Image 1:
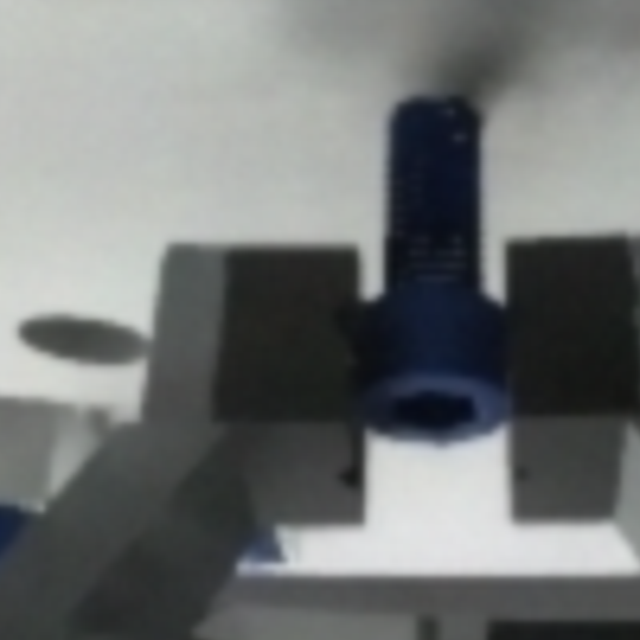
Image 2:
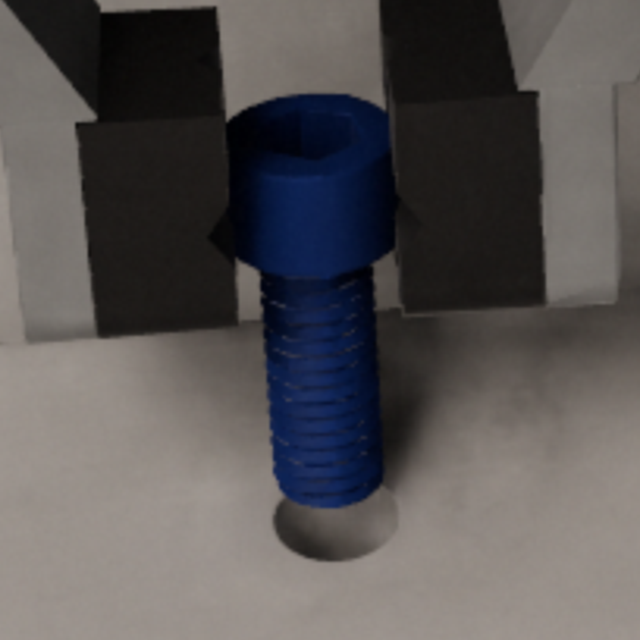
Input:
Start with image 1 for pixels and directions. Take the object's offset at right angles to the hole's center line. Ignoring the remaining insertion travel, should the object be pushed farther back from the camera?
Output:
Yes.

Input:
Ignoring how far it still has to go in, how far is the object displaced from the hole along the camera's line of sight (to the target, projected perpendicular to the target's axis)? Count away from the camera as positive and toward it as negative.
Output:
-2.5 mm

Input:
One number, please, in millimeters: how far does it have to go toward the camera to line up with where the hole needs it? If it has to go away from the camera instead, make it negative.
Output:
-2.5 mm

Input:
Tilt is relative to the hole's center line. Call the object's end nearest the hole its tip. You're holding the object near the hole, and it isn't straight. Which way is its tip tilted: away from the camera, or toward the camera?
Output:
away

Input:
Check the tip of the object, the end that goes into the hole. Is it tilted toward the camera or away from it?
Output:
Away from it
